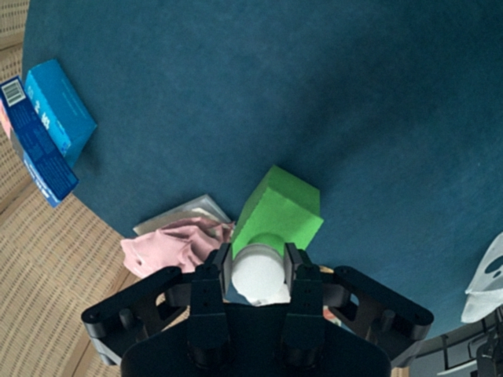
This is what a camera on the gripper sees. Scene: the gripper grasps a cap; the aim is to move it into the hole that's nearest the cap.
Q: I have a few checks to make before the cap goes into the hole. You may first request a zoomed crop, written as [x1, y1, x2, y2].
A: [170, 190, 300, 320]
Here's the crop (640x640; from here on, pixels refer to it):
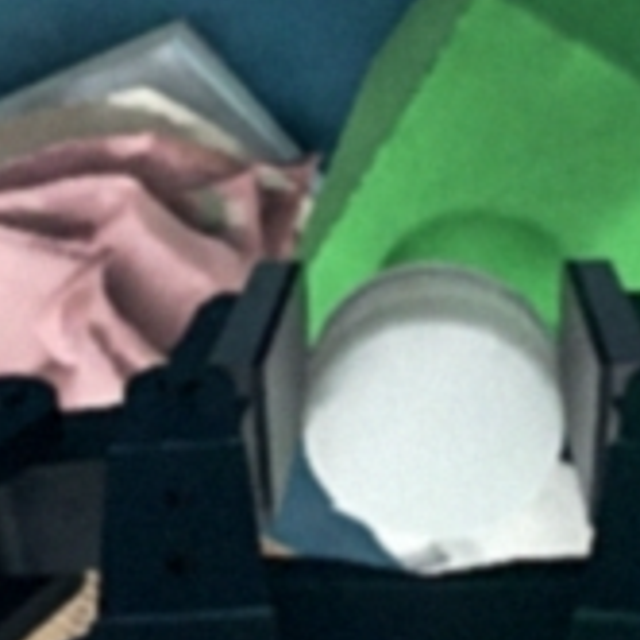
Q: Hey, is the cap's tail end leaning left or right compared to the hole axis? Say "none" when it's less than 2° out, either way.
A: none
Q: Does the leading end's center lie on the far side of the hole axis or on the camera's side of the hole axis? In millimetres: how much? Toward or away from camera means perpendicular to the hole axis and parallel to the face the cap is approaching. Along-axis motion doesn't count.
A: 2 mm to the camera's side
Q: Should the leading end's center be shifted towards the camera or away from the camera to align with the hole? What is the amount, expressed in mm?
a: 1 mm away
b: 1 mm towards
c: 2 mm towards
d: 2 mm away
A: d
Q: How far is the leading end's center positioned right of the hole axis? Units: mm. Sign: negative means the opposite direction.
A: -8
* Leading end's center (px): (433, 377)
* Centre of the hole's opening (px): (476, 310)
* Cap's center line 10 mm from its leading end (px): (433, 406)
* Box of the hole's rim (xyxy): [367, 207, 584, 406]
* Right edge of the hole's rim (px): (585, 302)
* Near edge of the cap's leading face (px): (427, 260)
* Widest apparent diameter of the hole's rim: 218 px
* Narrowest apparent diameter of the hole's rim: 199 px
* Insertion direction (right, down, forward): [0.03, -0.10, 0.99]
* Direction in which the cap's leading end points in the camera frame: [0.03, -0.09, 1.00]
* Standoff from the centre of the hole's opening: 31 mm
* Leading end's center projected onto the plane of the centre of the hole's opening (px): (433, 300)
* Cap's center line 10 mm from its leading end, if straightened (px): (433, 407)
